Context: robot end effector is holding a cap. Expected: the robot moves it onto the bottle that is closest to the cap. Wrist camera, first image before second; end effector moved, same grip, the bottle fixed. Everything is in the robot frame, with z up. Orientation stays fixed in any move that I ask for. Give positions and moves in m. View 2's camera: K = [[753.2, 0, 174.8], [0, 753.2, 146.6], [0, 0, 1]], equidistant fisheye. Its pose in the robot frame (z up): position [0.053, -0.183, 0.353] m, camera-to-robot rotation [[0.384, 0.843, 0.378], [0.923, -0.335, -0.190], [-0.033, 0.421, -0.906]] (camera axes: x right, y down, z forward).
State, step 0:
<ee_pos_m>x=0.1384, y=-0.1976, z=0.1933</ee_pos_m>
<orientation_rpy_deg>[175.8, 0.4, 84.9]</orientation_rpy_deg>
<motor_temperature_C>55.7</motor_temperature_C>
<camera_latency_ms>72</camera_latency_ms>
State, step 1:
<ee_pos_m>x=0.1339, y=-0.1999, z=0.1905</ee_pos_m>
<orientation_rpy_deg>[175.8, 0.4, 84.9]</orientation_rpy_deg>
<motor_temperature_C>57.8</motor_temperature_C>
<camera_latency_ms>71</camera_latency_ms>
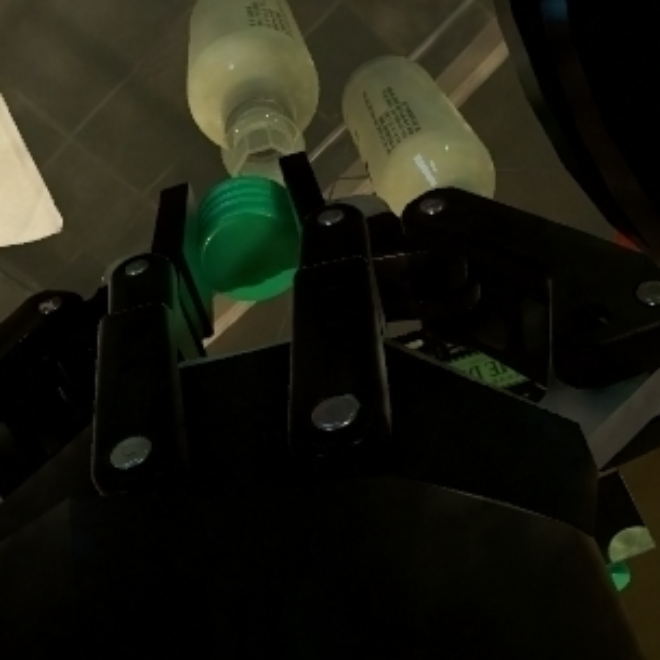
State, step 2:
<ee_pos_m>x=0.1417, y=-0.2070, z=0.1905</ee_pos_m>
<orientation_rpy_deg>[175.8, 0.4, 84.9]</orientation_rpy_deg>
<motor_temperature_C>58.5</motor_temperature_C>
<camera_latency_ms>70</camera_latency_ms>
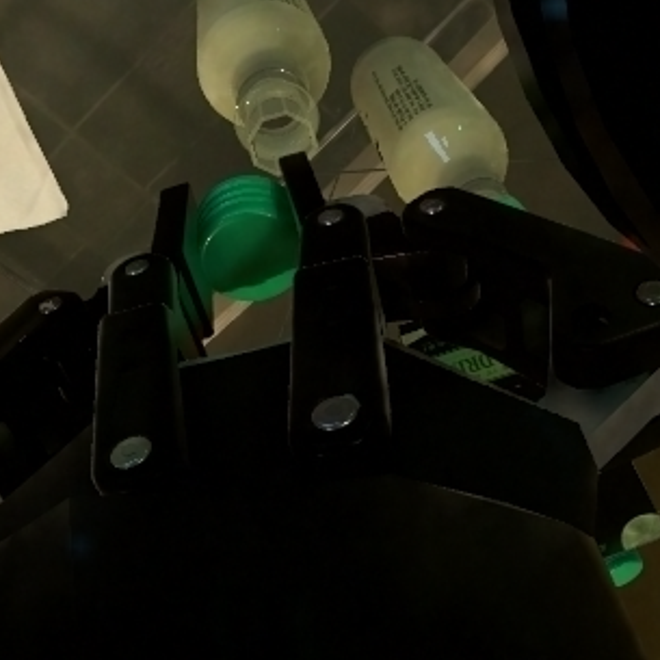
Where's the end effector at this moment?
x=0.1417, y=-0.2070, z=0.1905

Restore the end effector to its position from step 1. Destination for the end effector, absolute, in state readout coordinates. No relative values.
x=0.1339, y=-0.1999, z=0.1905

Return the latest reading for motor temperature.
58.5 C
